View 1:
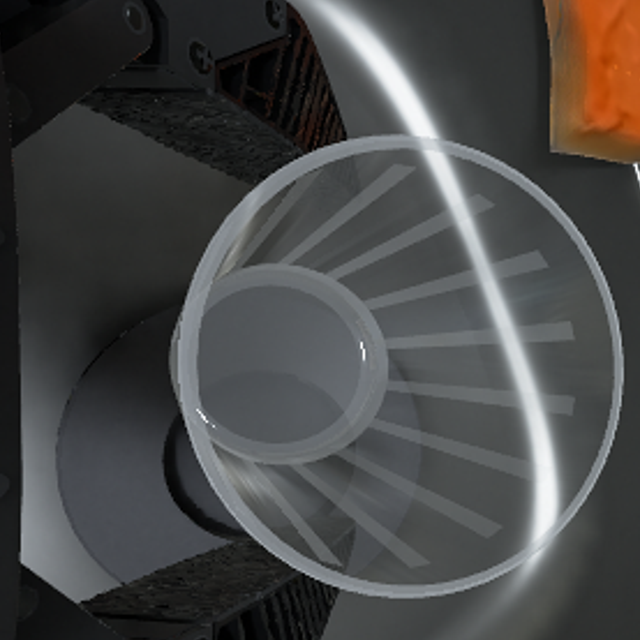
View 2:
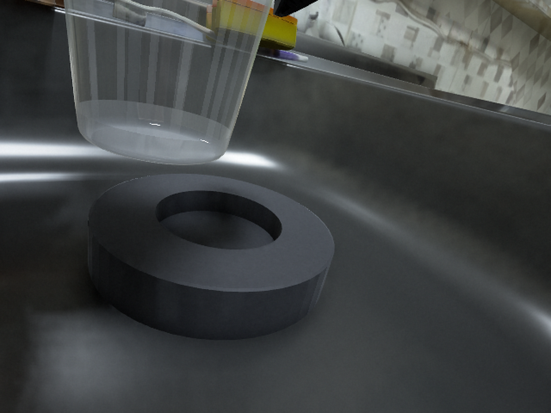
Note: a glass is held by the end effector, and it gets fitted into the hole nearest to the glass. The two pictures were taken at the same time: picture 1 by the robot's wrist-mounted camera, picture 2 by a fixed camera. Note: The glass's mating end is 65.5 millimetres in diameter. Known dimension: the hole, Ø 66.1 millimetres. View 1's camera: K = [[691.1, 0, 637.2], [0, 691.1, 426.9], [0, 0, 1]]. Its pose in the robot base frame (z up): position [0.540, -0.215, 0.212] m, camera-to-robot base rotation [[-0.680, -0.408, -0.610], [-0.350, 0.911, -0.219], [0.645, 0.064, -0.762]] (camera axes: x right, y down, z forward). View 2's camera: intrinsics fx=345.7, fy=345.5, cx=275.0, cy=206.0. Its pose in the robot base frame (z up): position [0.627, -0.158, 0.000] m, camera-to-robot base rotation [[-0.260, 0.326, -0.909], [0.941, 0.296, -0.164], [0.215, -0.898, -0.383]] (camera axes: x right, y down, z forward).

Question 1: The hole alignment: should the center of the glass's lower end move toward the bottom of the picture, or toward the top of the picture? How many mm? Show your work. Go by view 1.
Leading end at (280, 365), hole at (267, 457)
Gap along the axis ≈ 33.9 mm
Pushed straight in, it lands at (257, 365)
Its miss has a component of 92.0 px toward the top of the picture
Scale that way ≈ 2.63 px/mm
Offset = 92.0 / 2.63 = 35.0 mm
Answer: 35.0 mm down
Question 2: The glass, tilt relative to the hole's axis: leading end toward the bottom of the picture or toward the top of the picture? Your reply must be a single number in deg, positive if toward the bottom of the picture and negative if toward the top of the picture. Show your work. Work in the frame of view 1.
Leading end at (280, 365)
50 mm back along its center line: (325, 367)
If it were straight, that would be at (324, 364)
The difference has a component of 3.0 px toward the bottom of the picture
At about 3.54 px/mm, that's 3.0 / 3.54 = 0.8 mm
Its back end leans asin(0.8 / 50) = 1° that way, so its leading end points toward the top of the picture
Answer: -1
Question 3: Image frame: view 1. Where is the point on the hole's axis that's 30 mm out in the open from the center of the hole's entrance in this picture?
(287, 465)
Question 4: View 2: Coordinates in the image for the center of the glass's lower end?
(156, 143)
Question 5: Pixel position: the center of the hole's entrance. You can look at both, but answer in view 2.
(221, 215)
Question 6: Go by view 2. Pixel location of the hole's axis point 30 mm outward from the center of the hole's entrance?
(230, 162)
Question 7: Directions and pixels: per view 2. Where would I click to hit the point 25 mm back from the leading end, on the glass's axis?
(162, 88)
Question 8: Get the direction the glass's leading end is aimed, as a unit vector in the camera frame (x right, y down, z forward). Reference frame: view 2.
[-0.23, 0.90, 0.37]
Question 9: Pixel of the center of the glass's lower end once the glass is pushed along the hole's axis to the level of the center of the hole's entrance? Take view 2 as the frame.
(151, 209)
